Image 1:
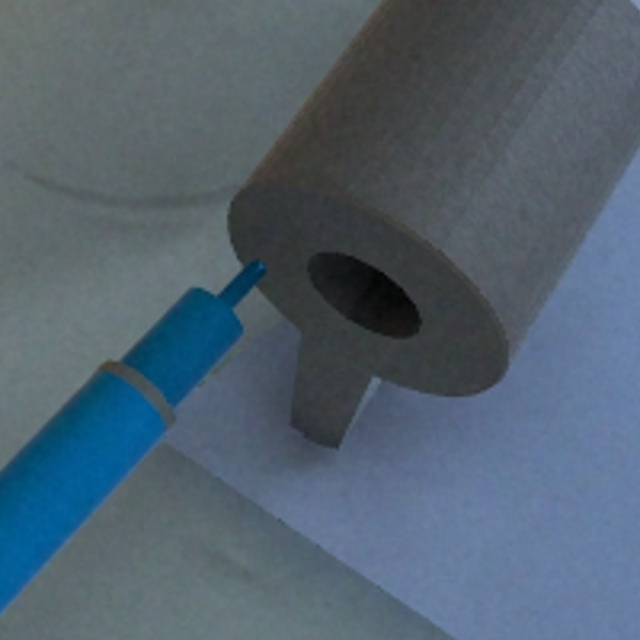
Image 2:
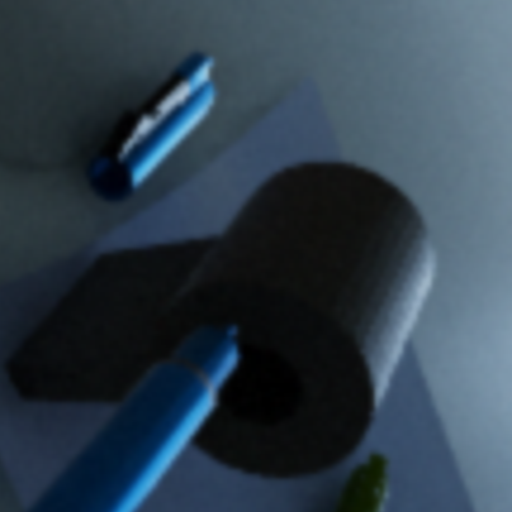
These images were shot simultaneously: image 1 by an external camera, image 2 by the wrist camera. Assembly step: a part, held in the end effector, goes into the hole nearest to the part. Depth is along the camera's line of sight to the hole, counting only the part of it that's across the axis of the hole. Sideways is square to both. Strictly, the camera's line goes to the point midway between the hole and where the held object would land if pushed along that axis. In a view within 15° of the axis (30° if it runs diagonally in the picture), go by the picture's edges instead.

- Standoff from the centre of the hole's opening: 2.9 mm
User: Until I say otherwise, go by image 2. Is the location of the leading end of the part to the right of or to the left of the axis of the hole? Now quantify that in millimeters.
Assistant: Left, 8.7 mm
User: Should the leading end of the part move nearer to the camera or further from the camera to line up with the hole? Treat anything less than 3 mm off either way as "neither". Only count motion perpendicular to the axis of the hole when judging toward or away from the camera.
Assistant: Further
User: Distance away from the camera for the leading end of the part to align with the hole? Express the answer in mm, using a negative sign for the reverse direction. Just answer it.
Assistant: 9.8
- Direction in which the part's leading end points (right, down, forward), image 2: [0.44, -0.47, 0.76]
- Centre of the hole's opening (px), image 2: [256, 385]
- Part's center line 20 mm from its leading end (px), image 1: [157, 375]
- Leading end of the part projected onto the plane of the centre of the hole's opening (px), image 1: [274, 246]
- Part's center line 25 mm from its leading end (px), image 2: [175, 397]
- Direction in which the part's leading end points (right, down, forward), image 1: [0.53, -0.63, 0.57]
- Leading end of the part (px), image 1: [262, 263]
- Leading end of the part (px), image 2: [230, 328]
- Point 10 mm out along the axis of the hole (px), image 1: [322, 357]
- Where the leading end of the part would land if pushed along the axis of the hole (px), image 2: [235, 320]
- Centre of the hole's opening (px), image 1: [363, 295]
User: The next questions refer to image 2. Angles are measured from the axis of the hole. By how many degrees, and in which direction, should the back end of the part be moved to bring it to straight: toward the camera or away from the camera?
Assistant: 6.2°, away from the camera
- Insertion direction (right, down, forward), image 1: [0.44, -0.70, 0.55]
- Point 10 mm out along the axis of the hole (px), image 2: [237, 418]
